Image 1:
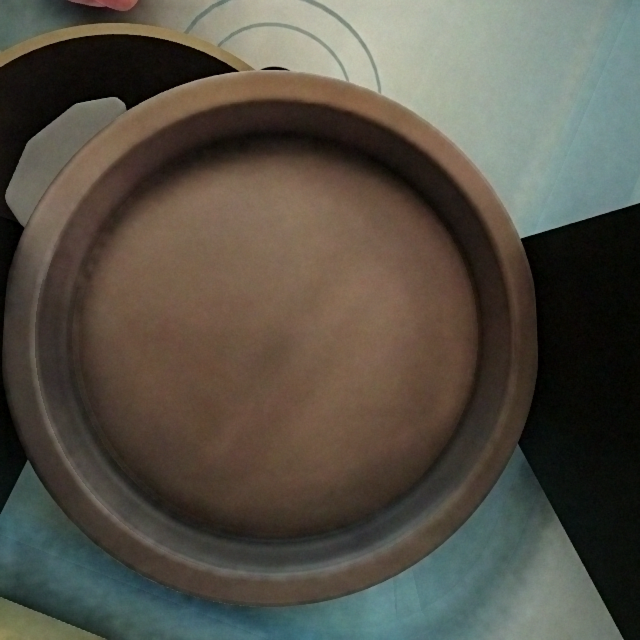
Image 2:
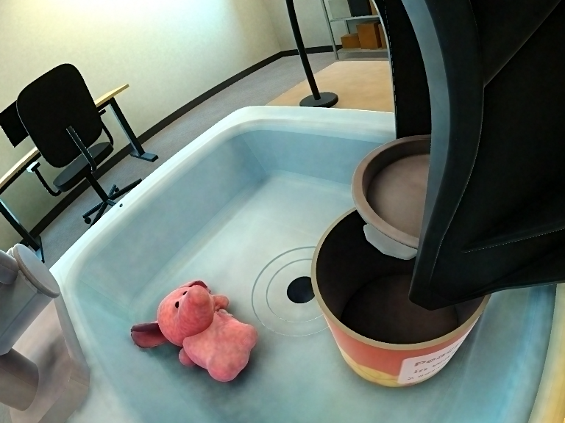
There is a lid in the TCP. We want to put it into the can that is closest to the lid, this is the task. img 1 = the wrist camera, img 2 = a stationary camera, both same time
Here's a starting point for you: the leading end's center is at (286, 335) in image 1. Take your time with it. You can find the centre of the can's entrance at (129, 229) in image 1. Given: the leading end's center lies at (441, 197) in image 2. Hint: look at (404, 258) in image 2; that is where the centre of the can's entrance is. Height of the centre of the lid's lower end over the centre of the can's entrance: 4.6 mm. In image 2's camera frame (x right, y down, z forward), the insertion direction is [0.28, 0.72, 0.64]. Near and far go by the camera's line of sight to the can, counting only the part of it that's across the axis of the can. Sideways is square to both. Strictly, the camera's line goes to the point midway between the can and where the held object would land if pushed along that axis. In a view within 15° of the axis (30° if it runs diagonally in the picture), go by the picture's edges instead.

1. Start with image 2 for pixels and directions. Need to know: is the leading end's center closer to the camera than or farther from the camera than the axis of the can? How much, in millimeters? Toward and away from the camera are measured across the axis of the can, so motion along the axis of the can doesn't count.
25 mm farther
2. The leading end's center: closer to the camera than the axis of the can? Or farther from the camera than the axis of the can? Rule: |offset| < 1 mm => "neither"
Farther
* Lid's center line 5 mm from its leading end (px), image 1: (289, 336)
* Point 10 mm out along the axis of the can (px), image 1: (105, 209)
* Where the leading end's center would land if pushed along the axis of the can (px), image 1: (285, 336)
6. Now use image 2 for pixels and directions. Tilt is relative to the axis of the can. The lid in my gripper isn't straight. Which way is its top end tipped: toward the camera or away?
Away from the camera.
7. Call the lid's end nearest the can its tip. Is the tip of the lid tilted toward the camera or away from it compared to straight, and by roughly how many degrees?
Toward the camera, 2°
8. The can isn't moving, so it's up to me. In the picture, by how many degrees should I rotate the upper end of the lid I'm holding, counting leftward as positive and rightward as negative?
2°
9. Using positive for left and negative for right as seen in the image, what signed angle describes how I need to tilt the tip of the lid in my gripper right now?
-2°
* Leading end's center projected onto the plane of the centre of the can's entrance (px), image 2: (440, 207)
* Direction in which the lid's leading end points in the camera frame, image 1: [-0.14, 0.01, 0.99]
